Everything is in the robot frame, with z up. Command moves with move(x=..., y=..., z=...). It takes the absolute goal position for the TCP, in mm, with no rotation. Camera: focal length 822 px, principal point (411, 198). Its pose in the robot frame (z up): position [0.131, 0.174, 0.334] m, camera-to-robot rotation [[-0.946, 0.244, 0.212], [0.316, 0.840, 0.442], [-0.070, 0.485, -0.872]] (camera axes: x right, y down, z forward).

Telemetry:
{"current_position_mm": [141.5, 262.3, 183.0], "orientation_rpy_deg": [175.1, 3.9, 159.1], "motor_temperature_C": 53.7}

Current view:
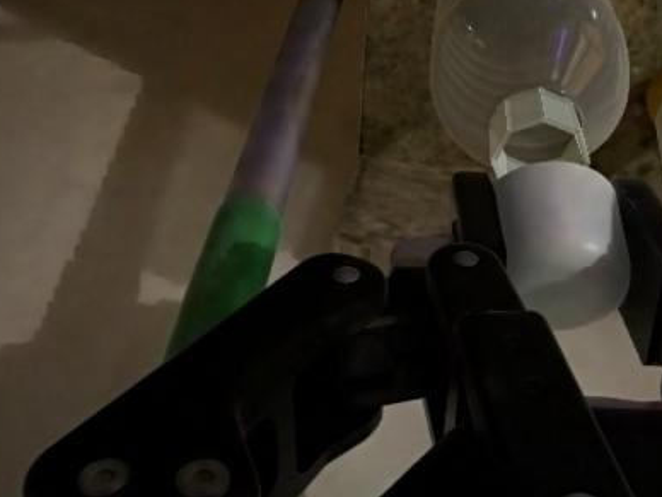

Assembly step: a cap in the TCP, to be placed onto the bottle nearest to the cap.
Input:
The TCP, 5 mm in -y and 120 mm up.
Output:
move(x=141.5, y=257.3, z=303.0)

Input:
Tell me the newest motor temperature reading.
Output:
53.7 C
